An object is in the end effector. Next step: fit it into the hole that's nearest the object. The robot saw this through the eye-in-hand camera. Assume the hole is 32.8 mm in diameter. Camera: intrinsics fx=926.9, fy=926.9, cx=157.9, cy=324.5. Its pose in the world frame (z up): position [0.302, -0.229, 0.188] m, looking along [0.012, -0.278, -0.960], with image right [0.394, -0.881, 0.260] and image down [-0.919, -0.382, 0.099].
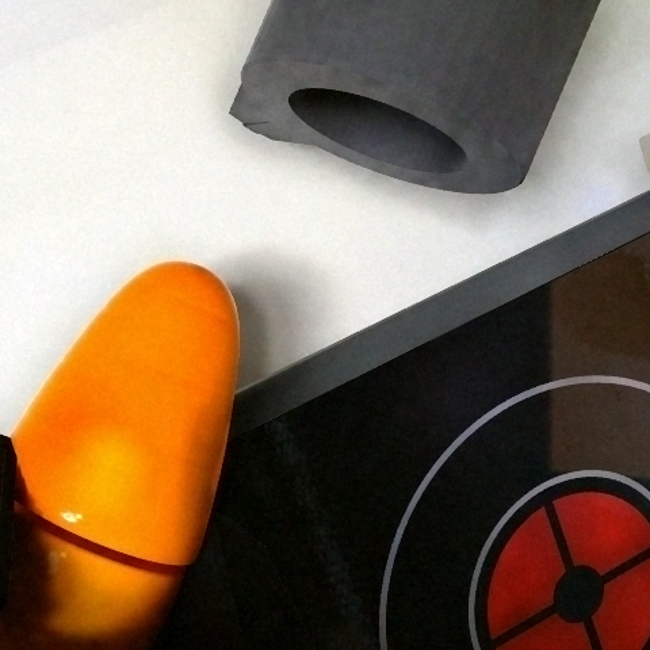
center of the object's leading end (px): (200, 266)
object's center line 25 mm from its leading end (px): (142, 401)
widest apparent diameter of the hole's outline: 191 px
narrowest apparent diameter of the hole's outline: 56 px
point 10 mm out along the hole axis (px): (353, 185)
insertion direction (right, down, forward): [0.39, -0.92, 0.01]
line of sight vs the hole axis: 74°
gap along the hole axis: 34 mm
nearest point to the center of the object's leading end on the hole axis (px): (300, 310)
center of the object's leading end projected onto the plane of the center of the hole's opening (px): (278, 84)
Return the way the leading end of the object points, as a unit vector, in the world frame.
[1.00, 0.00, 0.00]
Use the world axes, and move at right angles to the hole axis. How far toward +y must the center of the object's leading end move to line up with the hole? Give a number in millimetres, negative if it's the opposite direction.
-19
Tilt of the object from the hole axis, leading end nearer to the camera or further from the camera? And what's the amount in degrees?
0°
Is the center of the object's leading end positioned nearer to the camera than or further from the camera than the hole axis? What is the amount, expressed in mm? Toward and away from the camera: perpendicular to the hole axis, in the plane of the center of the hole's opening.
5 mm nearer
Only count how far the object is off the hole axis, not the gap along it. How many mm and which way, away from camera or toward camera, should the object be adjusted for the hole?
5 mm away from the camera.
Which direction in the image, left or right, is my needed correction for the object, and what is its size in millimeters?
Right, 19 mm
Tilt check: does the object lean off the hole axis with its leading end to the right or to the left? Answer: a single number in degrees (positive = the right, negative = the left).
0
